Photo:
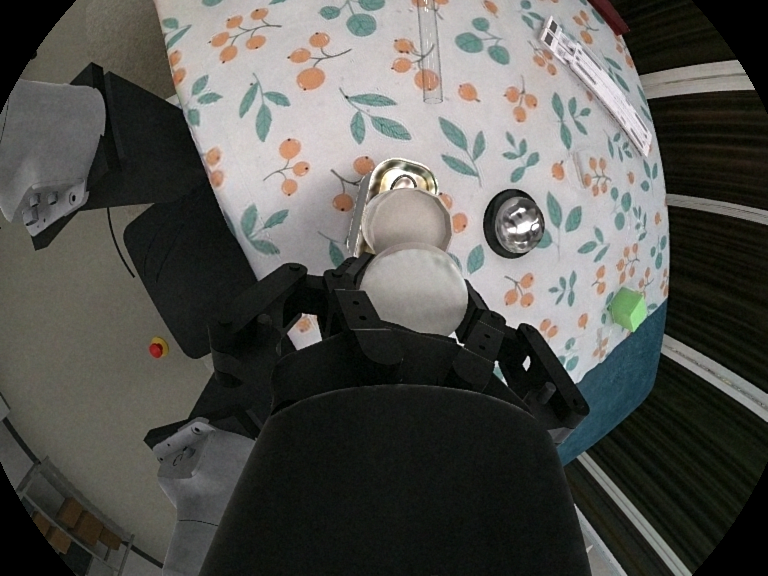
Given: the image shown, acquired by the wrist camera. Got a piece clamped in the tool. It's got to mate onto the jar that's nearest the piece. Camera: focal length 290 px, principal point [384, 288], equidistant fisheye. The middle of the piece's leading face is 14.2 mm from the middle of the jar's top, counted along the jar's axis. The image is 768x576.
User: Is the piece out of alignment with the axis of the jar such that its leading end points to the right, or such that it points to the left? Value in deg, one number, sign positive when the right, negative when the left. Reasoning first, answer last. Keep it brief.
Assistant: Leading end at [412, 292]
10 mm back along its center line: [413, 300]
If it were straight, that would be at [418, 299]
The difference has a component of 4.6 px to the left
At about 1.94 px/mm, that's 4.6 / 1.94 = 2.4 mm
Its back end leans asin(2.4 / 10) = 14° that way, so its leading end points to the right
=> 14
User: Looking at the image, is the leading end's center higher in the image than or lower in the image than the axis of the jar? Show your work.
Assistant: Leading end at [412, 292], jar at [413, 230]
Gap along the axis ≈ 14.2 mm
Pushed straight on, it lands at [406, 285]
Its miss has a component of 54.6 px toward the bottom of the picture
Scale that way ≈ 1.75 px/mm
Offset = 54.6 / 1.75 = 31.2 mm
=> lower
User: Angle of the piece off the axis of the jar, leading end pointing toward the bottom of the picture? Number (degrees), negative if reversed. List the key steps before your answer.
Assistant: Leading end at [412, 292]
10 mm back along its center line: [413, 300]
If it were straight, that would be at [418, 299]
The difference has a component of 1.7 px toward the bottom of the picture
At about 1.9 px/mm, that's 1.7 / 1.9 = 0.9 mm
Its back end leans asin(0.9 / 10) = 5° that way, so its leading end points toward the top of the picture
=> -5
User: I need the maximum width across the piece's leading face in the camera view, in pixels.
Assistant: 103
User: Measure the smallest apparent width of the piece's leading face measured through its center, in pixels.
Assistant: 95
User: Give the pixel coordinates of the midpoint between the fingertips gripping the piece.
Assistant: [411, 280]
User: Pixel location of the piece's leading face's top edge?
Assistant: [414, 241]
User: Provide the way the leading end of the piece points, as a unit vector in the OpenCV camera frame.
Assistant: [0.07, -0.38, 0.92]
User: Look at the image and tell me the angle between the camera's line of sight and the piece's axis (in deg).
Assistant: 23
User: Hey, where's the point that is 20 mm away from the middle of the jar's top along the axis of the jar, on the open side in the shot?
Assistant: [424, 235]
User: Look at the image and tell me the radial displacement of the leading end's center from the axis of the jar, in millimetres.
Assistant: 31.5
